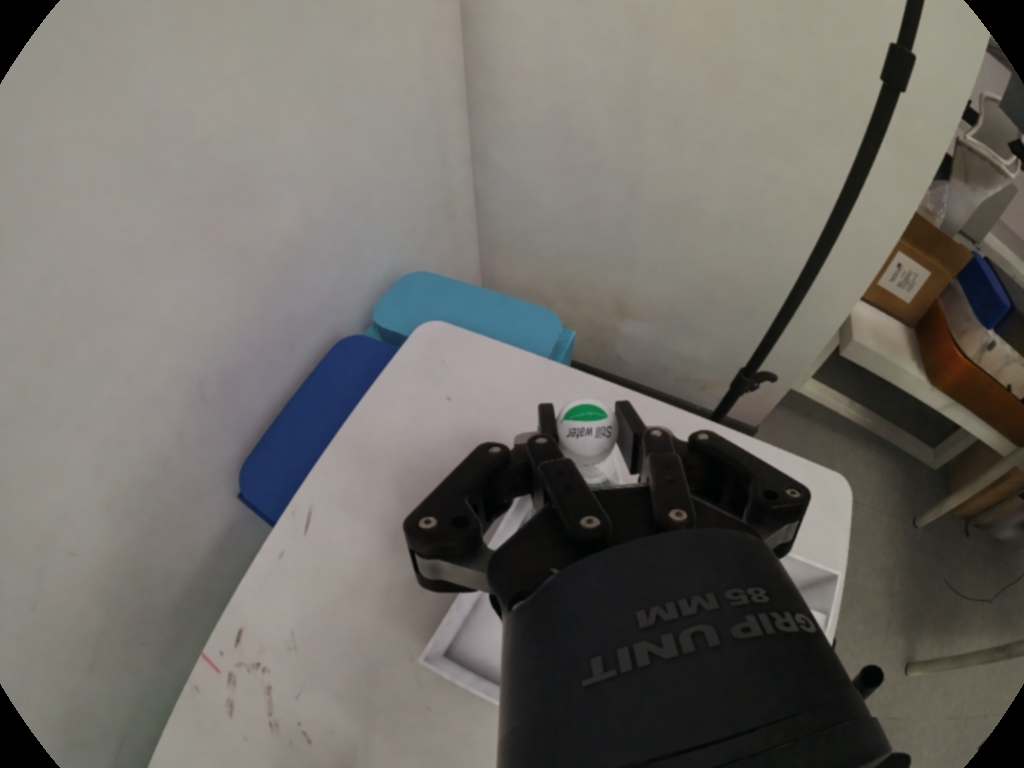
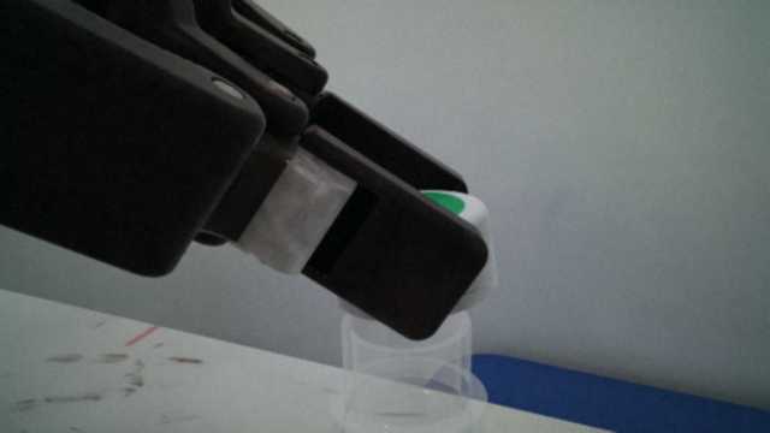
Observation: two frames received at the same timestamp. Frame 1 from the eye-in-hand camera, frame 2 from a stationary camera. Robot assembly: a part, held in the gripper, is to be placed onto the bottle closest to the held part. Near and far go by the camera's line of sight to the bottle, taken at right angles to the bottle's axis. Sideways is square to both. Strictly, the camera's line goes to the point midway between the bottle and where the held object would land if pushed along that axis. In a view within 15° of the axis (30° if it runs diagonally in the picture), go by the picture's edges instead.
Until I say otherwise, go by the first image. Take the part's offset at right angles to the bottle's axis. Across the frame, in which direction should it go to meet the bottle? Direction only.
right
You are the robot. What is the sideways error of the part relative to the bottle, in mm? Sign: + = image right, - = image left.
-6.5 mm
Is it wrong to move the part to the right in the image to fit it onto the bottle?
No
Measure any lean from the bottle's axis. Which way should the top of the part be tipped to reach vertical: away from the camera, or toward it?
away
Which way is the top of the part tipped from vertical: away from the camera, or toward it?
toward
